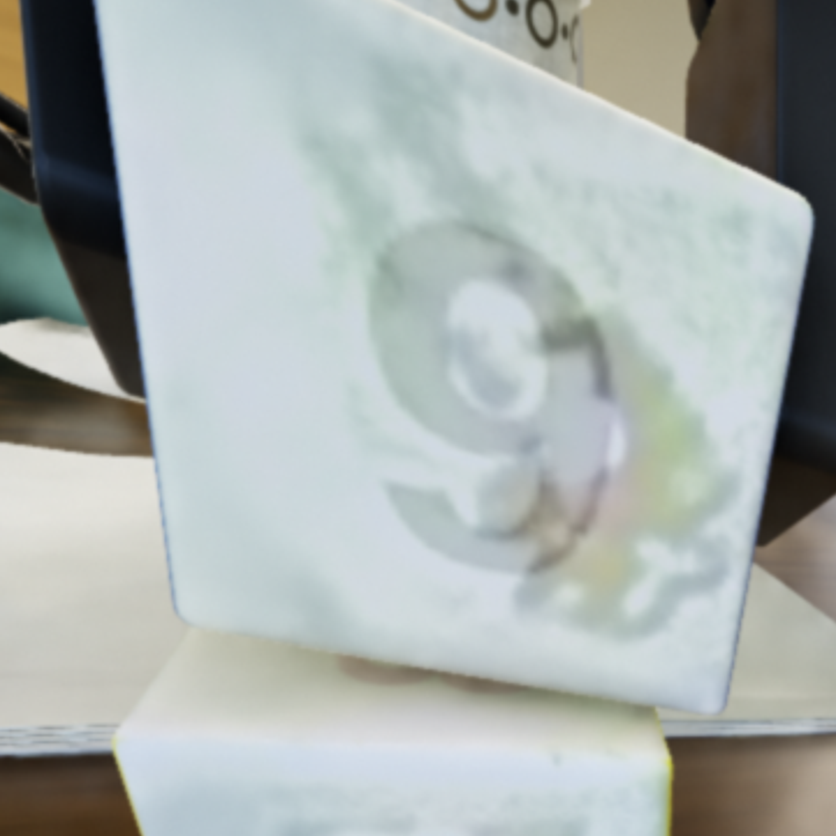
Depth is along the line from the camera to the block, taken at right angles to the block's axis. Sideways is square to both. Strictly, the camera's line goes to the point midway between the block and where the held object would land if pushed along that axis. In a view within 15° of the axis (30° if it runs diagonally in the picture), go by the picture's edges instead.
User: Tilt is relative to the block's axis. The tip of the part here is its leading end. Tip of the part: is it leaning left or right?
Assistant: Left.
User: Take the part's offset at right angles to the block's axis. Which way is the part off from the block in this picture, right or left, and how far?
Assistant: Right, 4.2 mm
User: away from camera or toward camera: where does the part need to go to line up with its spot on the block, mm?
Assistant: toward camera, 3.6 mm
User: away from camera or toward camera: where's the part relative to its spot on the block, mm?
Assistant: away from camera, 3.6 mm
